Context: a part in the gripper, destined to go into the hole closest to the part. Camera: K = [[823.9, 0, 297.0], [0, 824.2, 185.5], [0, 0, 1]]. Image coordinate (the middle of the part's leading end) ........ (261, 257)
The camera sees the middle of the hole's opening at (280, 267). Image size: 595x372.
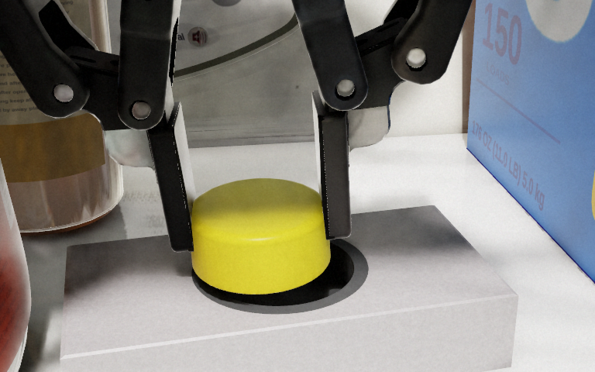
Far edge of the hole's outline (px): (278, 234)
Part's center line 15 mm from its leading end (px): (258, 210)
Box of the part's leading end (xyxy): [192, 224, 330, 295]
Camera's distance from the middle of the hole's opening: 24.4 cm
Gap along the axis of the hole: 5 mm
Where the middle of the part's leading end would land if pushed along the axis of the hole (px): (262, 273)
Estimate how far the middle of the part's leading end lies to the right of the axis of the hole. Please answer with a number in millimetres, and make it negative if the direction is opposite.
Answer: -5
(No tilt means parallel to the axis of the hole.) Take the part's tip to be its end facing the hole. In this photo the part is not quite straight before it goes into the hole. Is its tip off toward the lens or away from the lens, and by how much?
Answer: Away from the lens, 2°
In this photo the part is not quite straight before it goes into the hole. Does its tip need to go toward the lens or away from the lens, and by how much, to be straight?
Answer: Toward the lens, 2°
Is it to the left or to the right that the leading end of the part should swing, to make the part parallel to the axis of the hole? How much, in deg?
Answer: Left, 1 degree
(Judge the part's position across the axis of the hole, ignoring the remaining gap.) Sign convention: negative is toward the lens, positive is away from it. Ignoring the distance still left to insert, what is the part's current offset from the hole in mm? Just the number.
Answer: -4
